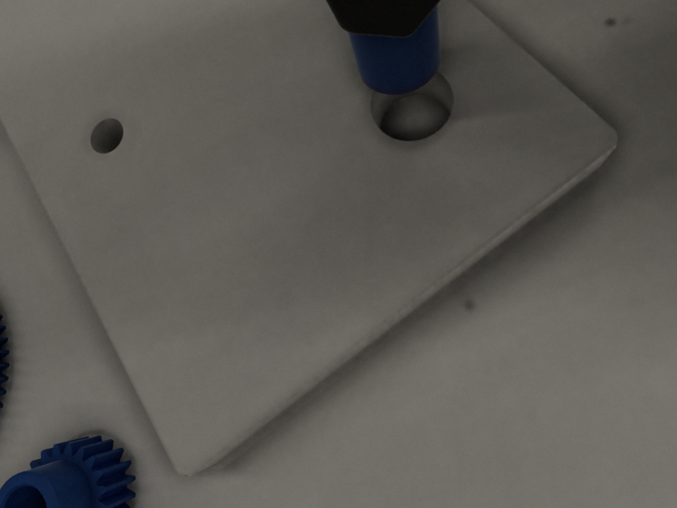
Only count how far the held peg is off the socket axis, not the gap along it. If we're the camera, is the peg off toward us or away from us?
away from us
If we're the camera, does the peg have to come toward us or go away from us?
toward us
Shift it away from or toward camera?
Toward
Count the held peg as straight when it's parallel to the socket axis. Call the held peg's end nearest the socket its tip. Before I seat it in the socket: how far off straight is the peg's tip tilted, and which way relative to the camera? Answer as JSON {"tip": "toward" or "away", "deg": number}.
{"tip": "toward", "deg": 9}
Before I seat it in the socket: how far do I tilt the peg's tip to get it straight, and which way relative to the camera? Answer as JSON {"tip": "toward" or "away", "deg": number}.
{"tip": "away", "deg": 9}
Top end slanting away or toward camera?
away
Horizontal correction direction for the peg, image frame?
right
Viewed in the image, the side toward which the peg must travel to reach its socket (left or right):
Right
